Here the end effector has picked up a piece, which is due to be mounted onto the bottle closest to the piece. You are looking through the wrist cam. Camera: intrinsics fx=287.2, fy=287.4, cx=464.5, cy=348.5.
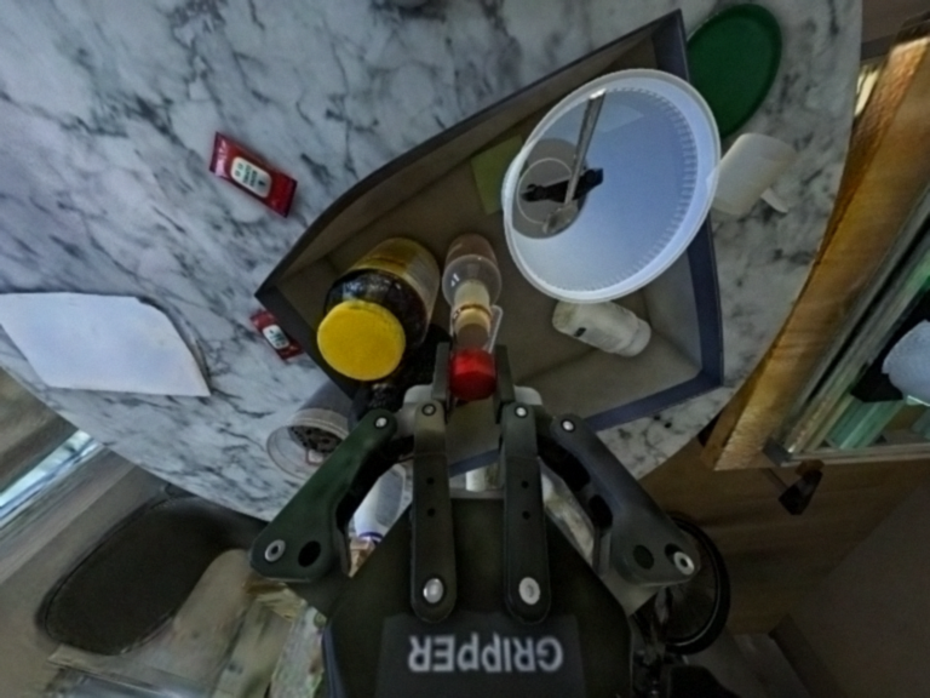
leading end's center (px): (472, 364)
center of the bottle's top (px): (472, 337)
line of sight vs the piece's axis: 49 degrees
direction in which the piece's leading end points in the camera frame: [0.01, -0.71, 0.70]
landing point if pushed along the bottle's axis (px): (472, 344)
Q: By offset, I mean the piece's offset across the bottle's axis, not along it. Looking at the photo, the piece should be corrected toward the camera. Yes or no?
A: Yes
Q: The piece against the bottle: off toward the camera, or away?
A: away
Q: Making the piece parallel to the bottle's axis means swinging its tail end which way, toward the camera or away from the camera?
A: toward
